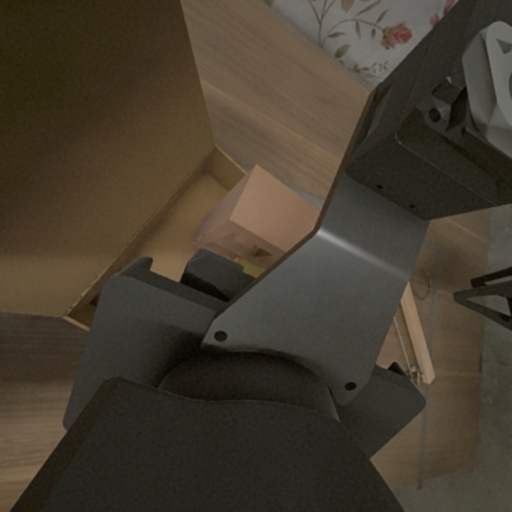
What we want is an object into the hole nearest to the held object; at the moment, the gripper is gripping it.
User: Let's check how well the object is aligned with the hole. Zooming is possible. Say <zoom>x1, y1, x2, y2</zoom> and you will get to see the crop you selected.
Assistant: <zoom>200, 190, 350, 340</zoom>
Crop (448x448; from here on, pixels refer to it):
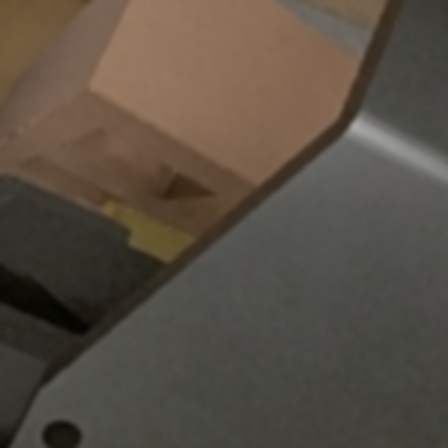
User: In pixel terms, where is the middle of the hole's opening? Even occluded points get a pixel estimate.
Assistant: [135, 168]
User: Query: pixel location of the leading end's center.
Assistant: [167, 226]
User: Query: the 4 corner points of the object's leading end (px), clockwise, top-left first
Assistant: [107, 198], [206, 244], [236, 259], [117, 204]
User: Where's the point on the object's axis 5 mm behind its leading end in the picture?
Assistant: [158, 245]
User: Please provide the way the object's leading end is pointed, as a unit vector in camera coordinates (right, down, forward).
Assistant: [0.42, -0.91, 0.03]
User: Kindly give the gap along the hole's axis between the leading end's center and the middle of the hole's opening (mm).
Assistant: 10.9
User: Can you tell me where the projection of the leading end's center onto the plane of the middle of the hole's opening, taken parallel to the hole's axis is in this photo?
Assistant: [184, 186]
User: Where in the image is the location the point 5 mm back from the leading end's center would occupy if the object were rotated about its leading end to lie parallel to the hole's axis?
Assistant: [159, 245]
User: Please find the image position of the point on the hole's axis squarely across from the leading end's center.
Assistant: [117, 207]
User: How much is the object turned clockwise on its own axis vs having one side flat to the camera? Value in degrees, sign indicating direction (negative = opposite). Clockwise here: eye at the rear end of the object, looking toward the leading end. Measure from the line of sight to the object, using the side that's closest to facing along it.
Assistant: 11
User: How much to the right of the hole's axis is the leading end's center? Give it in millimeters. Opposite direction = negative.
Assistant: 13.1
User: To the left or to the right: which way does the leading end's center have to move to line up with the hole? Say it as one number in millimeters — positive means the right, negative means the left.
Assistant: -13.1
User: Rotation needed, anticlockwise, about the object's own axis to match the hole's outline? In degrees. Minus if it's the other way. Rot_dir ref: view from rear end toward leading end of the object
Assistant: -11
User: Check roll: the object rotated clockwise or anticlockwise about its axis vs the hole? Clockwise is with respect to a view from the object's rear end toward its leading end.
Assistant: Anticlockwise
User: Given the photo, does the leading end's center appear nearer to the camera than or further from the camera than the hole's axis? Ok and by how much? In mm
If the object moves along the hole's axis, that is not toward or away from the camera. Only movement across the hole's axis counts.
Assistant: Hard to tell from this view: somewhere between 6.0 mm nearer and 8.0 mm further. I'd look again from closer, or from another side.
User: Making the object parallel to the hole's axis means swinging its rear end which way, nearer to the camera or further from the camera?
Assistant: Nearer
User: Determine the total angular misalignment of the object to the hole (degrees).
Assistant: 11
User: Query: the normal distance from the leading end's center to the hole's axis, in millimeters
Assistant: 13.6
